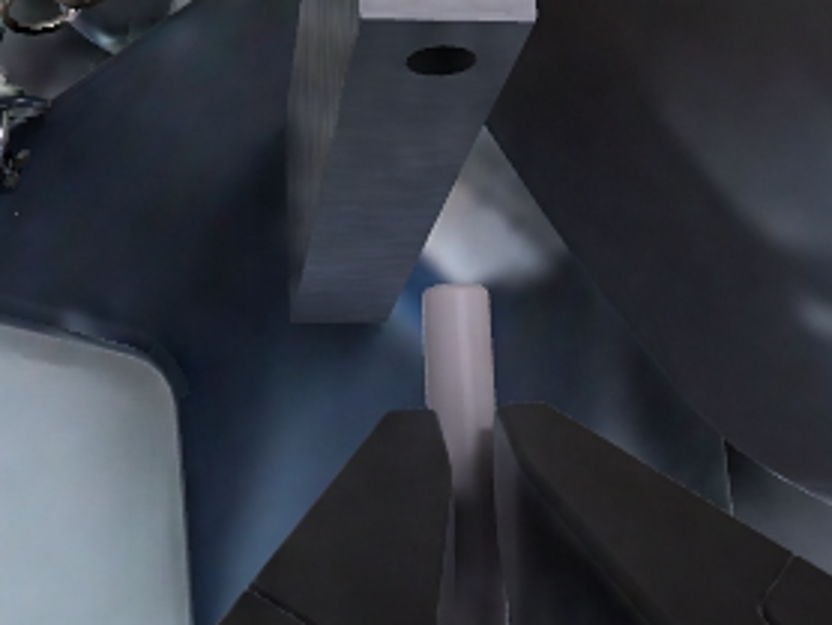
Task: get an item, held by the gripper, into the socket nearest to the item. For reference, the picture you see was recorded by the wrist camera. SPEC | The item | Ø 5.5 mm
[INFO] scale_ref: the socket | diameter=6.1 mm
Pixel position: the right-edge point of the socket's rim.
(477, 58)
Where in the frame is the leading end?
(454, 288)
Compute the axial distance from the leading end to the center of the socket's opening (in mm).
20 mm
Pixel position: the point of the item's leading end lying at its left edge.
(421, 289)
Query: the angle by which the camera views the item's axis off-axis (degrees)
79°
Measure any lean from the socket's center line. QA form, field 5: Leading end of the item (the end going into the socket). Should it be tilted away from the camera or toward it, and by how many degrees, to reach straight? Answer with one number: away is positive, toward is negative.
4°
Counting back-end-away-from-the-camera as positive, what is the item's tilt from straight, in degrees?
4 degrees
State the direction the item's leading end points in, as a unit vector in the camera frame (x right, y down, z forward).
[-0.05, -0.98, 0.20]
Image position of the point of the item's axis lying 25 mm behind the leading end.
(471, 594)
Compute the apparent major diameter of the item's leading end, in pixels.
65 px
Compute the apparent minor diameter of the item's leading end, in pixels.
12 px
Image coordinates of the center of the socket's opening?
(441, 61)
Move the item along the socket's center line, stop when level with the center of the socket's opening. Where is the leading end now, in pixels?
(441, 69)
